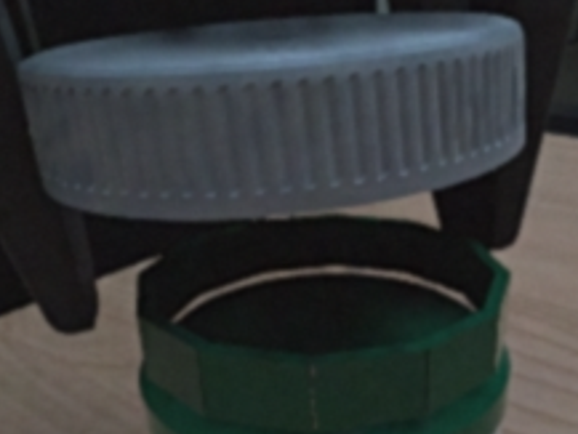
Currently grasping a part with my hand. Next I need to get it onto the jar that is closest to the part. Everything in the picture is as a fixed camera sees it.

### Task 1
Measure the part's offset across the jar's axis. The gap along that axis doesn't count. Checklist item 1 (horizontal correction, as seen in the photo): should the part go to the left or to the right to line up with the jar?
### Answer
Right

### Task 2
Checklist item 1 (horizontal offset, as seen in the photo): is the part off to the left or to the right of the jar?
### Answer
Left

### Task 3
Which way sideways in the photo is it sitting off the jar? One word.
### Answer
left

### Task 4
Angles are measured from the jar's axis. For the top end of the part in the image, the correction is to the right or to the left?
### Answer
right
